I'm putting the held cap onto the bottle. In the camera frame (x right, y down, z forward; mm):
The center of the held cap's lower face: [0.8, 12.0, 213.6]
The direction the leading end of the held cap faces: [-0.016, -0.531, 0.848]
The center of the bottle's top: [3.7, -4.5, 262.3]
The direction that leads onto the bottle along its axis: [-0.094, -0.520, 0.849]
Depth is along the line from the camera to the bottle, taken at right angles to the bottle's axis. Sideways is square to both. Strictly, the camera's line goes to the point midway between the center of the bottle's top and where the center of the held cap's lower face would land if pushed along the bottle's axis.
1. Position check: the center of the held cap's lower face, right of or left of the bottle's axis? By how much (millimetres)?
5.6 mm left

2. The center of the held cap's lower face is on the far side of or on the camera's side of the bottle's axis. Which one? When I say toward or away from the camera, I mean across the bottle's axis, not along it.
camera's side

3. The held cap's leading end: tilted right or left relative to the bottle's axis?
right
